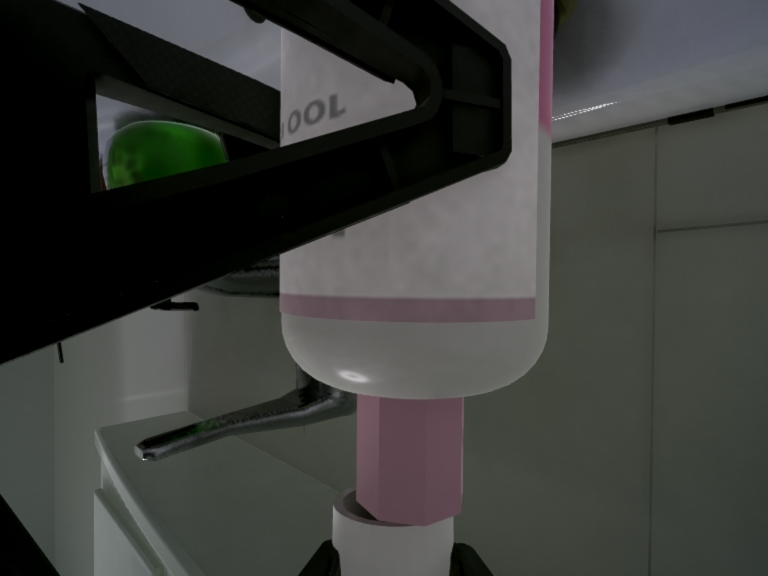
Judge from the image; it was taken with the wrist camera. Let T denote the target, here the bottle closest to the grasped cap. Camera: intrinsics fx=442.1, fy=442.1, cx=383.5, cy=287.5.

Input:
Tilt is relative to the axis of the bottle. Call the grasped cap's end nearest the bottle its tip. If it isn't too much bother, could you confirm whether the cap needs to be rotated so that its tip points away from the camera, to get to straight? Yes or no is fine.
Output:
No
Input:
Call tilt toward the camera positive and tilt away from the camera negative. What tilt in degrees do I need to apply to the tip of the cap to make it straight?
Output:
+7°
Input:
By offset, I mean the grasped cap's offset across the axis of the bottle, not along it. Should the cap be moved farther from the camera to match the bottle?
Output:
No
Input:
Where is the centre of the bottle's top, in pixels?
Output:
(410, 497)
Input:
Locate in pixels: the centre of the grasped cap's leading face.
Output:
(393, 501)
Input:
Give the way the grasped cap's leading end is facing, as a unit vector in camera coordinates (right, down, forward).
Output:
[0.01, -0.99, 0.11]
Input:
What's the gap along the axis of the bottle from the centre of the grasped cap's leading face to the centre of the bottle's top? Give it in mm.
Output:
6.7 mm
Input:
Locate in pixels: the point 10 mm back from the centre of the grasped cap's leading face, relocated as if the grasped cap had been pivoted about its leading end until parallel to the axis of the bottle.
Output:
(392, 551)
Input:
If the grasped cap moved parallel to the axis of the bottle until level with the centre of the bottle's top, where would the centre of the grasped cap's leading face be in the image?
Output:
(393, 467)
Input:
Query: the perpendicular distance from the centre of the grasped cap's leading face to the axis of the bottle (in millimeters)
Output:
12.1 mm
